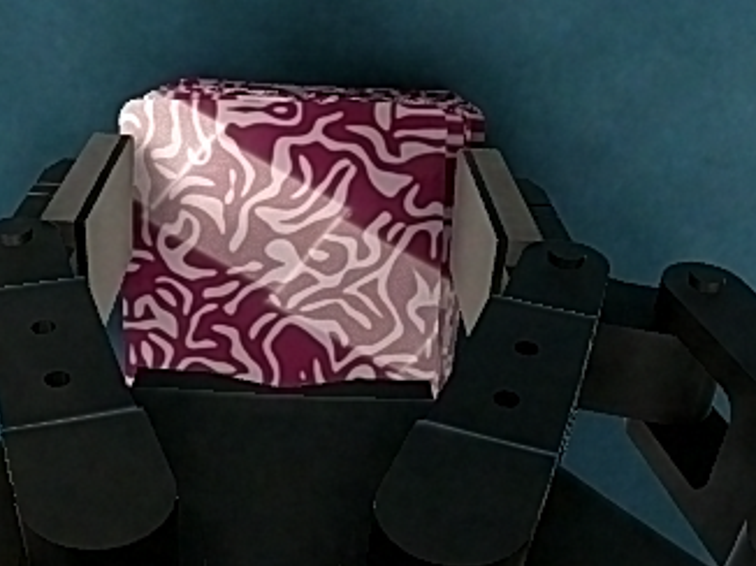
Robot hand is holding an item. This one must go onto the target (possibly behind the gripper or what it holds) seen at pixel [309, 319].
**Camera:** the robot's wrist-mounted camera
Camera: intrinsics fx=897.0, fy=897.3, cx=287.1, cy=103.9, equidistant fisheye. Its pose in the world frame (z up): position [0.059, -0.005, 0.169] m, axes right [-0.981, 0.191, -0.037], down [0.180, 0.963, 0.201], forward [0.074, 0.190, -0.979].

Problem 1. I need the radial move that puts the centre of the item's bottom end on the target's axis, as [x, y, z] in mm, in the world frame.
[-2.6, 1.2, 0.0]
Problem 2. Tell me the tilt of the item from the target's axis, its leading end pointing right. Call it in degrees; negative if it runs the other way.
-1
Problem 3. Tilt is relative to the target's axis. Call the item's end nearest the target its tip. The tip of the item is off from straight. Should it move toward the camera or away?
toward
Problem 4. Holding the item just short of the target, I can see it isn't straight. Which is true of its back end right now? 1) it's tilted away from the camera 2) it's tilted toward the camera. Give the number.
2
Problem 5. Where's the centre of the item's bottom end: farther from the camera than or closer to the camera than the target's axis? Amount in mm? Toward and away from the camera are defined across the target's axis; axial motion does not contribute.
0.6 mm closer
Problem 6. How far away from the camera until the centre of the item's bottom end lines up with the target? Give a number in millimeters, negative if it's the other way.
0.6
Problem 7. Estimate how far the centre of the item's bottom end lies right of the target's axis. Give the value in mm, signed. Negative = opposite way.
-2.8
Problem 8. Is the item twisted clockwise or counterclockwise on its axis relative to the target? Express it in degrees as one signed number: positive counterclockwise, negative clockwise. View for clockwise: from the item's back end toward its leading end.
1
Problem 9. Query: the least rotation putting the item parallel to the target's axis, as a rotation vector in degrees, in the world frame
[-6, 2, 0]
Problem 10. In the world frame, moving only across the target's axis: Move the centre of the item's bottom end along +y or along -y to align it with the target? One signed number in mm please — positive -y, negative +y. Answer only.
-1.2
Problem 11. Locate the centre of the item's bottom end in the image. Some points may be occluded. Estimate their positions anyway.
(294, 330)
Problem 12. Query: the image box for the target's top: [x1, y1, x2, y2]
[156, 82, 489, 509]
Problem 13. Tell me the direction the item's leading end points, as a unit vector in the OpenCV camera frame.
[0.02, -0.09, 1.00]
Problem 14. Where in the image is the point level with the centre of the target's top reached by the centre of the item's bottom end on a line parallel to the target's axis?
(295, 316)
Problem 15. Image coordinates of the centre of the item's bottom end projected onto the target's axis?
(309, 334)
